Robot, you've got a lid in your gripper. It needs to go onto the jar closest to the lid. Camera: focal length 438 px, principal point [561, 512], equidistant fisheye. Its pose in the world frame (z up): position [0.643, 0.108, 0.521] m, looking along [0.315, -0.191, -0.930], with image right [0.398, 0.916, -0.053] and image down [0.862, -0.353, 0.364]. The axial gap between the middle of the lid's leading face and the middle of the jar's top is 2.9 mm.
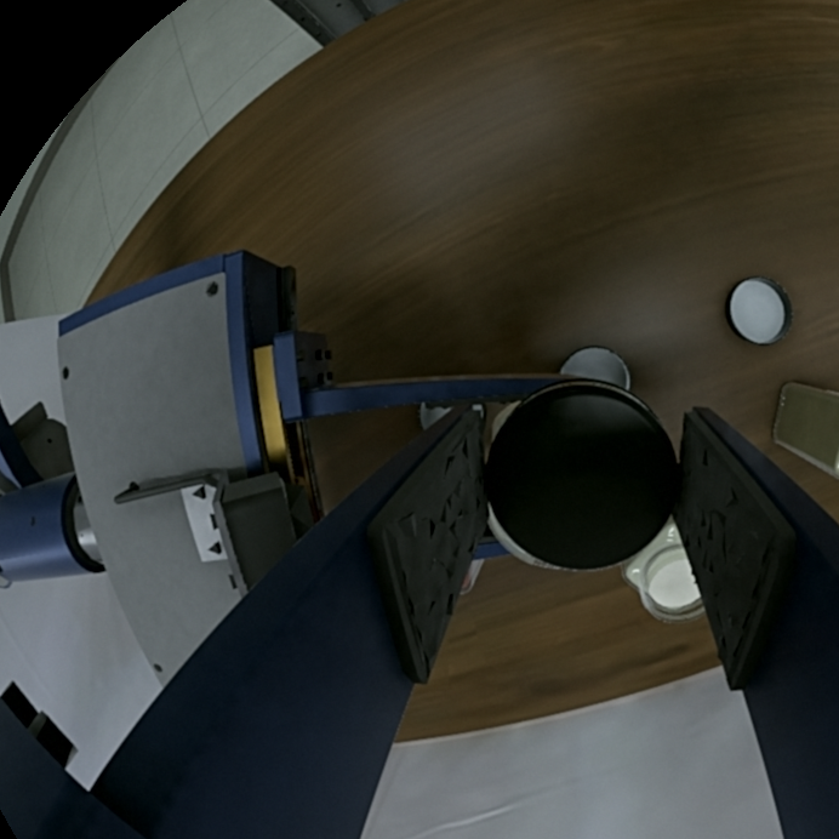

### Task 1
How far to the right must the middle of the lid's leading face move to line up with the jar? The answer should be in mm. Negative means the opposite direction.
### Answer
-5.1

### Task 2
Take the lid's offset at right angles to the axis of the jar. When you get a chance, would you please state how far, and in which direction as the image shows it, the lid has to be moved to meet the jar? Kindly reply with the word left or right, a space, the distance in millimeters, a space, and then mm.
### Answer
left 5.1 mm

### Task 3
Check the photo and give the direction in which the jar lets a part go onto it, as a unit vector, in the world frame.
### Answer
[0.00, 0.00, -1.00]

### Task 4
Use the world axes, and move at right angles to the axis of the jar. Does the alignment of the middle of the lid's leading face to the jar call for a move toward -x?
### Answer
No

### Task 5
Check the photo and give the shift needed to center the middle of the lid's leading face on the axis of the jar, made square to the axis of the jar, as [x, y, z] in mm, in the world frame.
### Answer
[6.7, -9.6, 0.0]

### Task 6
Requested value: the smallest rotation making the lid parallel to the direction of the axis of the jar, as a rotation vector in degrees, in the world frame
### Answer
[0, 1, 0]

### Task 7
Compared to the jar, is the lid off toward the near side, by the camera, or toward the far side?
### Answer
Toward the near side, 10.6 mm.

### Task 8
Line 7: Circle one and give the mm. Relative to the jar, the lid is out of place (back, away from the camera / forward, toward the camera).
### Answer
Forward, toward the camera, 10.6 mm

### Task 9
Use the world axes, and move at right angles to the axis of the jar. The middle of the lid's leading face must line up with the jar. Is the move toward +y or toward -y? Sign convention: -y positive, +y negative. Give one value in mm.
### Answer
9.6
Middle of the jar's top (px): [556, 505]
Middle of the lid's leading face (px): [582, 469]
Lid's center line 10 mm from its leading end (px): [581, 481]
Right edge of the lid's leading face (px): [671, 480]
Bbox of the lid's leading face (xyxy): [493, 378, 672, 551]
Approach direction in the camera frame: [0.05, -0.36, 0.93]
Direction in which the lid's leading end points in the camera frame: [0.06, -0.35, 0.94]
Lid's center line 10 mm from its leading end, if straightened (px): [582, 482]
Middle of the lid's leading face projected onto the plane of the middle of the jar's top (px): [582, 465]
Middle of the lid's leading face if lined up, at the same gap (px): [555, 509]
